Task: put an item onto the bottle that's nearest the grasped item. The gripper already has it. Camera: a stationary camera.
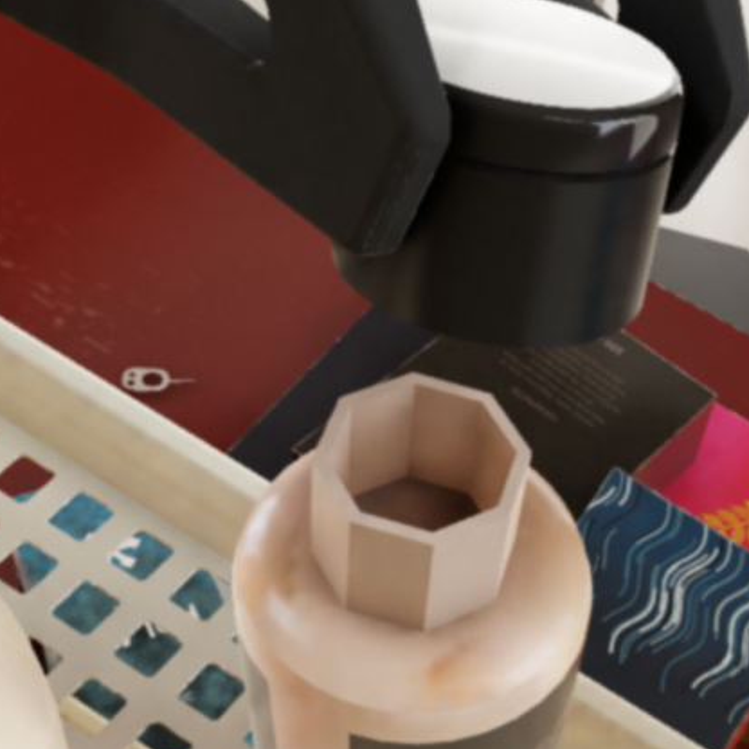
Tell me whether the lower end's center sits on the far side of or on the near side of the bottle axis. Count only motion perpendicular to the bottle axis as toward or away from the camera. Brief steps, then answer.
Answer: Lower end at (489, 266), bottle at (423, 455)
Gap along the axis ≈ 28.7 mm
Pushed straight on, it lands at (461, 474)
Its miss has a component of 14.6 px to the near side
Scale that way ≈ 7.91 px/mm
Offset = 14.6 / 7.91 = 1.8 mm
Answer: Near side

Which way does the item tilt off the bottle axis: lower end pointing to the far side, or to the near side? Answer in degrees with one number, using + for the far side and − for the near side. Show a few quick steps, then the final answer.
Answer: If it were straight, the item would be seen about 46° from end-on
It's seen about 63° from end-on
Its rear end leans 63 - 46 = 17° to the far side, so its lower end points to the near side
Answer: -17
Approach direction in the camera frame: [-0.15, 0.60, 0.78]
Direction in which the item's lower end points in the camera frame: [-0.19, 0.81, 0.56]
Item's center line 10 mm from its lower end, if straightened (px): (502, 175)
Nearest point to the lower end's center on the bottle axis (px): (444, 244)
